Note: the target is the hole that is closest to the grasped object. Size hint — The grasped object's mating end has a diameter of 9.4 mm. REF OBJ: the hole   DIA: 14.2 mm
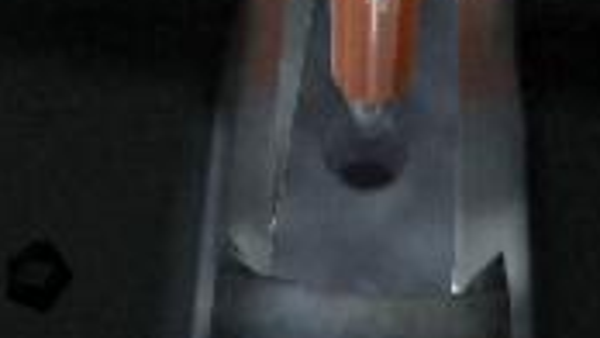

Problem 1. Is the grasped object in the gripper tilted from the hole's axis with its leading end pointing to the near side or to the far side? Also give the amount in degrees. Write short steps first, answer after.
If it were straight, the grasped object would be seen about 24° from end-on
It's seen about 28° from end-on
Its rear end leans 28 - 24 = 4° to the far side, so its leading end points to the near side
Answer: Near side, 4°
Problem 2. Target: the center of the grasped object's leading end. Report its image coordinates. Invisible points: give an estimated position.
(369, 140)
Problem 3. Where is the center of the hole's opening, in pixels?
(364, 149)
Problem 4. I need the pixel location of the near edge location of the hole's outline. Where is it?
(364, 190)
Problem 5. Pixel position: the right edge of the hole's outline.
(408, 150)
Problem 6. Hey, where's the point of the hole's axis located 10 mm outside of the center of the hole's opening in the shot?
(365, 122)
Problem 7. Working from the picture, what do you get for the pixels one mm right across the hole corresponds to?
6.1
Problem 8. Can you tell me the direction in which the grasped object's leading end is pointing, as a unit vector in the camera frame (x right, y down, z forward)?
[0.08, 0.61, 0.79]
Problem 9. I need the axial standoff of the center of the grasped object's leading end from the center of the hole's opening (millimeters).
1.1 mm
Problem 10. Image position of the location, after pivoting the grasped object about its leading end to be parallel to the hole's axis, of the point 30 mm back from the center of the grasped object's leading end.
(370, 52)
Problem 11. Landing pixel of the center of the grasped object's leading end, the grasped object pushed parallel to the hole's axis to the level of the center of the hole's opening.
(369, 143)
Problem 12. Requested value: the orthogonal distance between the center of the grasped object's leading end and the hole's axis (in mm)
1.3 mm
